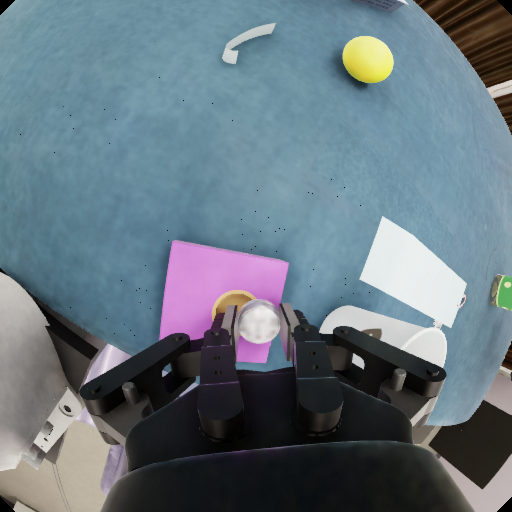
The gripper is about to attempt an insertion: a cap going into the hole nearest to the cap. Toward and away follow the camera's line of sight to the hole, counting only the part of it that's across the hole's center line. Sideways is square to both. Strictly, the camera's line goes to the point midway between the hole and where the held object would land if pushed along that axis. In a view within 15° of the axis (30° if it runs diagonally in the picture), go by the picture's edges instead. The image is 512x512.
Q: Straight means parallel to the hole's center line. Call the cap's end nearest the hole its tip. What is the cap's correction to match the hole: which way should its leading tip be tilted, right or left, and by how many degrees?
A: Left, 13 degrees

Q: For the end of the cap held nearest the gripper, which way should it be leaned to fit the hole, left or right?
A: right

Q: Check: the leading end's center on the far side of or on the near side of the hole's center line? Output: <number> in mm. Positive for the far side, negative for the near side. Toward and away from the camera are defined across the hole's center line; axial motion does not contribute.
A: 7.5

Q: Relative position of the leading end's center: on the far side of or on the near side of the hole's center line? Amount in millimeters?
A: 7.5 mm to the far side

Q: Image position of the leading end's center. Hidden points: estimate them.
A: x=258, y=318

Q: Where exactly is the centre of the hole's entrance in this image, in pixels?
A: x=236, y=313

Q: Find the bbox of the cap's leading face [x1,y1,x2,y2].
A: [237, 298, 279, 335]

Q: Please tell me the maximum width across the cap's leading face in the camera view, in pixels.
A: 41

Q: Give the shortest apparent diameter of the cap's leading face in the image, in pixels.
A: 37

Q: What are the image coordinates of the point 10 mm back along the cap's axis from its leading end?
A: x=259, y=324

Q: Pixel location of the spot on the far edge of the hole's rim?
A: x=246, y=330

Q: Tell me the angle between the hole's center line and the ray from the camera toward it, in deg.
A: 22

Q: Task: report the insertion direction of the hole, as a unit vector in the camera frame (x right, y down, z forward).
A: [-0.23, -0.11, 0.97]

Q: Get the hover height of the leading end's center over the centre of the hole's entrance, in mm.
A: 7.7
